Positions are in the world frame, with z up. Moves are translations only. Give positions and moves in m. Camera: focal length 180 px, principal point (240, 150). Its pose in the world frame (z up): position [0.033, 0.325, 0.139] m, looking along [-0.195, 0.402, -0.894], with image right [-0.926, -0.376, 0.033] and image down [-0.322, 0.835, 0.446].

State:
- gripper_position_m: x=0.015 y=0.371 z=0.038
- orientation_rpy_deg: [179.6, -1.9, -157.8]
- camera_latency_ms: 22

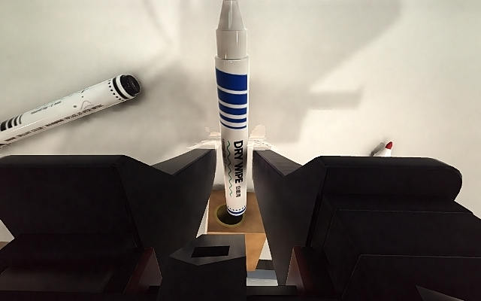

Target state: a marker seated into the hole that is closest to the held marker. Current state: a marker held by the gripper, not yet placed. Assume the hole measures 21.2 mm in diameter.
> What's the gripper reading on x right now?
0.015 m
